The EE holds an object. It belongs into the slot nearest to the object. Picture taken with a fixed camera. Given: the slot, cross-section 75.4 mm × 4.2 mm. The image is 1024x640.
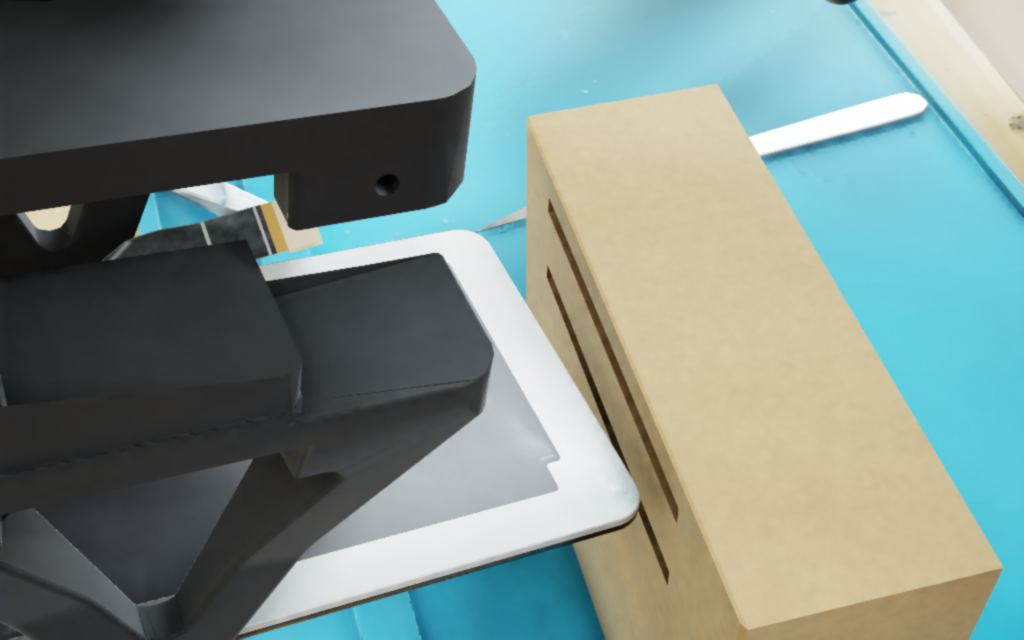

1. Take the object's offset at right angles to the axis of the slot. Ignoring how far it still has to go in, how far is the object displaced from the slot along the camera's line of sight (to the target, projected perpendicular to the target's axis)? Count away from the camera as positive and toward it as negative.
+5.2 mm
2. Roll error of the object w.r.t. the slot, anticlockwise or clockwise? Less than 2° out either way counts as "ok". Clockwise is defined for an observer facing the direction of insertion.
ok
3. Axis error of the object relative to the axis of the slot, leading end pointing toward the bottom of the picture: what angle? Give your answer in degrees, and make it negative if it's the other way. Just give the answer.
-1
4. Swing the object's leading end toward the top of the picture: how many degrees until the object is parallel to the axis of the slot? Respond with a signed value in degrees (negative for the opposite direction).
-1
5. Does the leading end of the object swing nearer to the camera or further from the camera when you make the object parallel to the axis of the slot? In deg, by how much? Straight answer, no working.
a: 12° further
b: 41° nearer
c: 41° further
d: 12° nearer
d
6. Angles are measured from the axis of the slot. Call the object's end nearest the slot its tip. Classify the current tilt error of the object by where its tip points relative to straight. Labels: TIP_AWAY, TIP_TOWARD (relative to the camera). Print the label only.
TIP_AWAY
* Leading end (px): x=557, y=359
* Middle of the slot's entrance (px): x=606, y=344
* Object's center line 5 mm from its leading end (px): x=532, y=365
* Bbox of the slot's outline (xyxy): [548, 195, 679, 524]
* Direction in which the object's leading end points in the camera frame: [0.91, -0.20, 0.37]
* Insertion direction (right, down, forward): [0.97, -0.19, 0.17]
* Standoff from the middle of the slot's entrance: 8.1 mm
